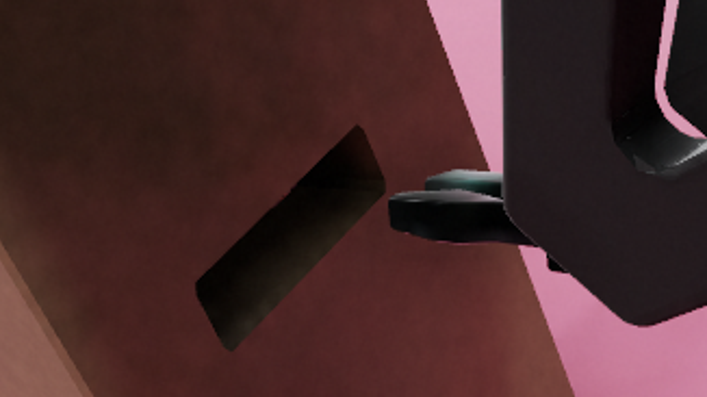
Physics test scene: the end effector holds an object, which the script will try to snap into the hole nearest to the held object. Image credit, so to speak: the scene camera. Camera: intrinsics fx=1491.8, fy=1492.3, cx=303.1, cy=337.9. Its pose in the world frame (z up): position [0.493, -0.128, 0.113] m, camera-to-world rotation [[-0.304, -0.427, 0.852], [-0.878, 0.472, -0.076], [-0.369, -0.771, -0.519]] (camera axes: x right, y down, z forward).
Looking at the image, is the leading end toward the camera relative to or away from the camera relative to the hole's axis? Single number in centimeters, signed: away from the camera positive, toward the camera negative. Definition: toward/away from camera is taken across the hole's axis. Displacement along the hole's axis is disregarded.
0.86
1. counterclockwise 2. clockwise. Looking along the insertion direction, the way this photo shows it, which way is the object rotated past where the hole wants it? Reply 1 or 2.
2
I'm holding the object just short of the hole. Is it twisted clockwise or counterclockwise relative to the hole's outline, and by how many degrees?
Clockwise, 24 degrees.
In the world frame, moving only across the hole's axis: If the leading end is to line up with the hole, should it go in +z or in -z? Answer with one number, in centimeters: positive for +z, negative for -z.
0.14
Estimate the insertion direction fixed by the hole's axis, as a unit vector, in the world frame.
[0.85, 0.52, 0.00]
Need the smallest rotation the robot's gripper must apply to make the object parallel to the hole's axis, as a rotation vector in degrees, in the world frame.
[0, 0, 1]
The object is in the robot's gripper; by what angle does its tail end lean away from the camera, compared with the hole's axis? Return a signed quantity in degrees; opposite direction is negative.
-1
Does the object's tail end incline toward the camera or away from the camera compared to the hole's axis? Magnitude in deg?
Toward, 1 deg
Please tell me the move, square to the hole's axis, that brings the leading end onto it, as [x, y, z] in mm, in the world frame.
[-5.1, 8.4, 1.4]
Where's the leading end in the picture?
(435, 190)
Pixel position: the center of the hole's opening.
(296, 234)
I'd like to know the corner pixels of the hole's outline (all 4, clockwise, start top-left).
(191, 286), (360, 120), (388, 189), (228, 356)
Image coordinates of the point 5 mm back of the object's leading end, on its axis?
(478, 194)
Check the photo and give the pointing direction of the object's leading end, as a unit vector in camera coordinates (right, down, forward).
[-0.71, -0.13, 0.69]
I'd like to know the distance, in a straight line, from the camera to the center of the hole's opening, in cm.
13.7 cm
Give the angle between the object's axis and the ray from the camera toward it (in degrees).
50 deg
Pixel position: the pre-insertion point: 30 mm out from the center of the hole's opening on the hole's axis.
(571, 261)
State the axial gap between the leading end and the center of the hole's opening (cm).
0.89 cm
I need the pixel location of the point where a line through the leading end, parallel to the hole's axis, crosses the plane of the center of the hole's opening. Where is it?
(362, 186)
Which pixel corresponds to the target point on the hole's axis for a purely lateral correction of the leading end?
(369, 241)
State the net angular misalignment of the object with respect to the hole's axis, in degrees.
1 deg
